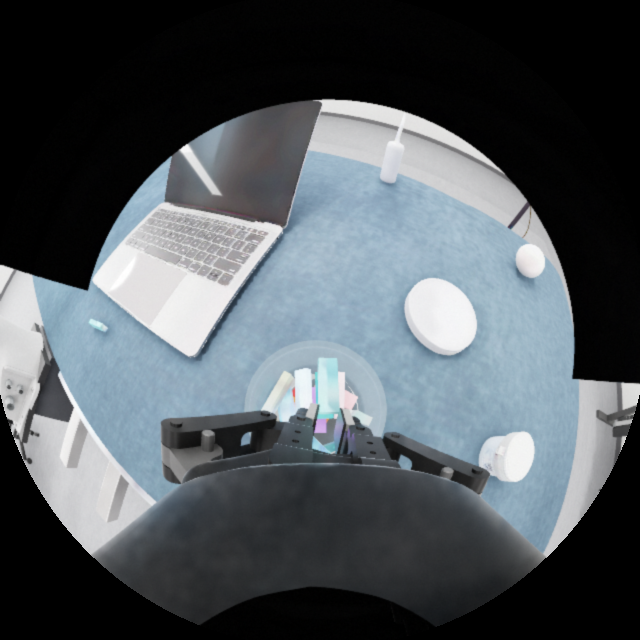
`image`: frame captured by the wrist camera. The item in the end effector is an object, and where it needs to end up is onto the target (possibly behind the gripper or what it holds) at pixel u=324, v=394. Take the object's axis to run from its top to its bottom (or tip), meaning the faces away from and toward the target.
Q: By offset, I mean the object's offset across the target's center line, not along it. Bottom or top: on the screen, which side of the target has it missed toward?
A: top
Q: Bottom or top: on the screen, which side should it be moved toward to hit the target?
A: bottom
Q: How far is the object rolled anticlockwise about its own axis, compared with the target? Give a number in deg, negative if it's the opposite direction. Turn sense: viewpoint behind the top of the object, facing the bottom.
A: -2
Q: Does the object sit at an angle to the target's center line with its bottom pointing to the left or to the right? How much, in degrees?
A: Hard to tell from this view: somewhere between 15° left and 13° right. A closer look or another angle would help.
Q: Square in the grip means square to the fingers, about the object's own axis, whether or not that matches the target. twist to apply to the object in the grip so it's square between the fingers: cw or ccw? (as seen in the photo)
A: cw
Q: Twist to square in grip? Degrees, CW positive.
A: +11°
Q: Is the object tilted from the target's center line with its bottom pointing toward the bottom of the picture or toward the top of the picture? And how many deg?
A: Hard to tell from this view: probably between 4° up and 24° down. A closer look or another angle would help.
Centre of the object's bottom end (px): (327, 386)
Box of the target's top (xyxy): [314, 371, 333, 419]
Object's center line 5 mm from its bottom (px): (328, 385)
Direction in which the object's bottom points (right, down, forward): [-0.10, 0.55, 0.83]
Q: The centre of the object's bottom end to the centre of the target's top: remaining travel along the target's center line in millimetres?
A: Hard to tell from nearly end-on: about 22 to 43 mm. A look from the side would settle it.
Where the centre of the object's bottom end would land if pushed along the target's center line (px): (325, 392)
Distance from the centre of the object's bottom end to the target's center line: 2.3 mm
